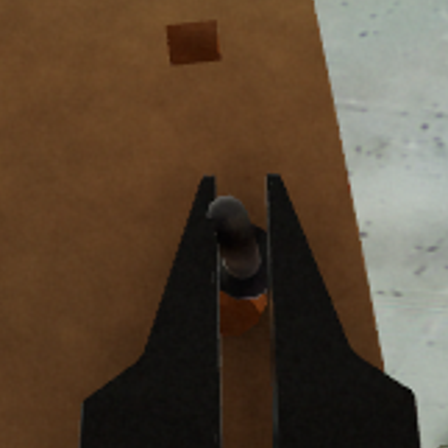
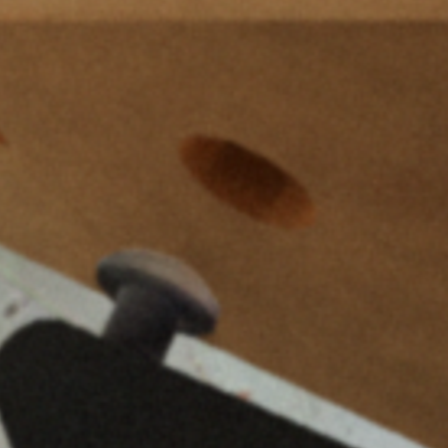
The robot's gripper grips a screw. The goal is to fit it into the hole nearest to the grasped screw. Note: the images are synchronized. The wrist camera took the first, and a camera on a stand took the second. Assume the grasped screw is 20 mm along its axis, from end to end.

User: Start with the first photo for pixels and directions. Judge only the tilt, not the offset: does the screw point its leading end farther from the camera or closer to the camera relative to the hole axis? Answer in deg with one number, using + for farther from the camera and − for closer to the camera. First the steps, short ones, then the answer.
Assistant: If it were straight, the screw would be seen about 27° from end-on
It's seen about 14° from end-on
Its back end leans 27 - 14 = 13° closer to the camera, so its leading end points farther from the camera
=> 13
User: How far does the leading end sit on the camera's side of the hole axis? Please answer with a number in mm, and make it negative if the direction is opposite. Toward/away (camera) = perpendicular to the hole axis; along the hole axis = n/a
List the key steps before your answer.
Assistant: The first photo: leading end at (243, 264), hole at (222, 294)
The second photo: leading end at (164, 273), hole at (243, 182)
Let g be the gap along the axis, d the offset away from the first photo's camera, and s the offset to the right in the first photo
s ≈ 2.8 mm
In the first photo it looks 3.4 mm out along the axis: 0.43 g + 0.9 d - 0.02 s = 3.4
In the second photo it looks 9.6 mm out along the axis: 0.9 g + 0.29 d - 0.31 s = 9.6
Solving: g = 12.3 mm, d = -2.0 mm
=> 2.0
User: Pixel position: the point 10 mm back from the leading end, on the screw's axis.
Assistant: (241, 243)
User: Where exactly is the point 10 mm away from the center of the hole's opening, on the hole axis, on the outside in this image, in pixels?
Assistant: (219, 260)
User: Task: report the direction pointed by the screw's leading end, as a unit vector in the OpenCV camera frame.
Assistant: [0.04, 0.39, 0.92]
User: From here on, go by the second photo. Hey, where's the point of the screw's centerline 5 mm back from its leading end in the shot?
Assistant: (140, 325)
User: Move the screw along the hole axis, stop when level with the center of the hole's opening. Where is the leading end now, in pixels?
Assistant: (248, 164)
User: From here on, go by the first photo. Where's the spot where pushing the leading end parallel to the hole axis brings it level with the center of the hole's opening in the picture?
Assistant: (245, 306)
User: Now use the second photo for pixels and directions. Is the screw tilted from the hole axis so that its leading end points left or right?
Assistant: Left
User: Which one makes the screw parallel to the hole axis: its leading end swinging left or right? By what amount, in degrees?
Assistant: 10 degrees right
